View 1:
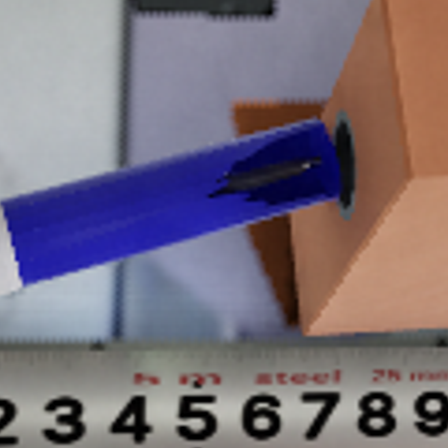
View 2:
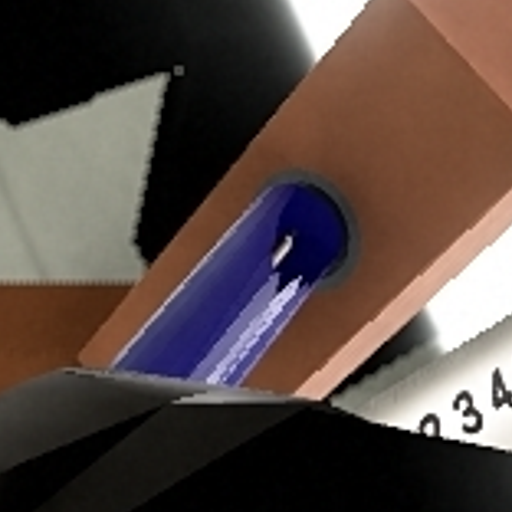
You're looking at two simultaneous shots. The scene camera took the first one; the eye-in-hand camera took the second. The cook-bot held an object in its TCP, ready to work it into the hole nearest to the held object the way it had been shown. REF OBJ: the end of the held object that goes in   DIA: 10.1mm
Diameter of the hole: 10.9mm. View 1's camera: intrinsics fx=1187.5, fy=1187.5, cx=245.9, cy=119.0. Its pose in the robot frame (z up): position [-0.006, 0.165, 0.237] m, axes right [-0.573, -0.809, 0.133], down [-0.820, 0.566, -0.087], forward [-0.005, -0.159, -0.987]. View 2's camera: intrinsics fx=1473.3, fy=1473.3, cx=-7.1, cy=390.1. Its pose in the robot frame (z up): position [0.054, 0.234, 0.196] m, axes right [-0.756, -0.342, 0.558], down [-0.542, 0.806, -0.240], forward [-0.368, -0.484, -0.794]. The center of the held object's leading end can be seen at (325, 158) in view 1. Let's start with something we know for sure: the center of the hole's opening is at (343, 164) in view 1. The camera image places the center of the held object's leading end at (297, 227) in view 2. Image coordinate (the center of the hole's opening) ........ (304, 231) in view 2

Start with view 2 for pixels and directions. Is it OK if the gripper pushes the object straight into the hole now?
Not yet. Tilt the object's rear end 13° up in the image and 5° away from the camera, pivoting on its leading end. Shift the object 1 mm down in the image and 2 mm away from the camera. Then push it straight in.
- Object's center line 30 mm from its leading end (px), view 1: (82, 224)
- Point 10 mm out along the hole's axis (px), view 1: (262, 167)
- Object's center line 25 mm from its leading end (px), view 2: (189, 357)
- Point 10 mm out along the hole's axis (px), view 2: (247, 263)
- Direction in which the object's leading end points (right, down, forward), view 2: [0.53, -0.55, 0.65]
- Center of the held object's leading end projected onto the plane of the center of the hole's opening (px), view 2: (311, 220)
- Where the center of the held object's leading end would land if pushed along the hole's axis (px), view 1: (346, 157)

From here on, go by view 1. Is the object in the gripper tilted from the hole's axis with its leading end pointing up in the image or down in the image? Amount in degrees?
Up, 13°

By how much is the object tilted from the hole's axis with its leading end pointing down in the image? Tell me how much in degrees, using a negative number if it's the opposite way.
-13
